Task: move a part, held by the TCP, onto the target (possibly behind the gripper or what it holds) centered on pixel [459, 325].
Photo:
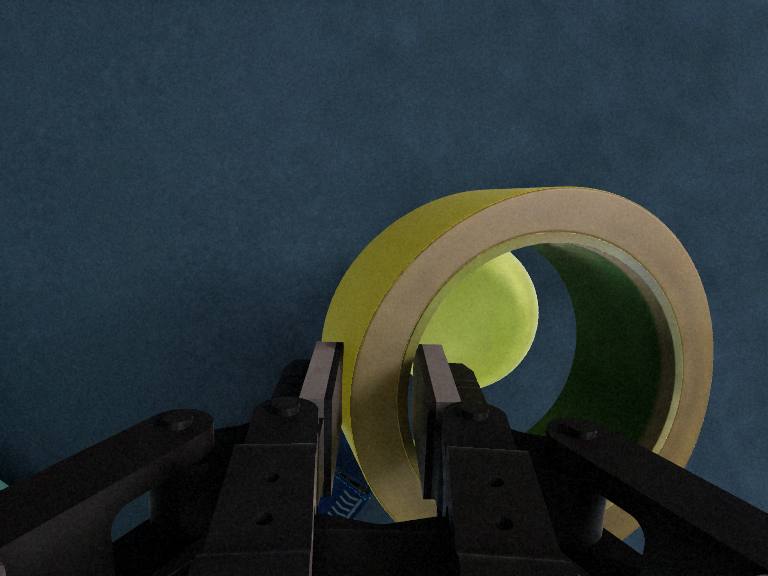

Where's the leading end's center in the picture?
[475, 344]

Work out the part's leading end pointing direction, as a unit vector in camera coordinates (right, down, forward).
[-0.24, -0.14, 0.96]

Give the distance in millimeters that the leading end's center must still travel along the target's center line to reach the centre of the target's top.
Unclear when looking along the axis: roughly 0 to 23 mm. A look from the side would settle it.

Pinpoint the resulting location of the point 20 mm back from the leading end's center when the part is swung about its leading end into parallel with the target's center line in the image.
[478, 357]

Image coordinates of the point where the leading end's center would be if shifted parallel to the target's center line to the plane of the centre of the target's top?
[473, 334]

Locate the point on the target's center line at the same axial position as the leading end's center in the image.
[460, 333]

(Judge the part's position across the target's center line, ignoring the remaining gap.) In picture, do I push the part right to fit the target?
No

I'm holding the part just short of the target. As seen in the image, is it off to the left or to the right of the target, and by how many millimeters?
To the right, 5.2 mm

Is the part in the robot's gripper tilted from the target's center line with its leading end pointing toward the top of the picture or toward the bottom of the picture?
up

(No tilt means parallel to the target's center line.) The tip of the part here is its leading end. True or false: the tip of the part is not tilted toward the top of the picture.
False

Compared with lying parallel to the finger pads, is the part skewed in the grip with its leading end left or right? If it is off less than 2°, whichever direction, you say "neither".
left

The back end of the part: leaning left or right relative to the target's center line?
right

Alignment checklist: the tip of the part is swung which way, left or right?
left

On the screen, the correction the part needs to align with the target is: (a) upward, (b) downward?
(a) upward

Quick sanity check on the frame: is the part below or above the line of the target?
Below

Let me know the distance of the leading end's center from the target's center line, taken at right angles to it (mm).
6.2
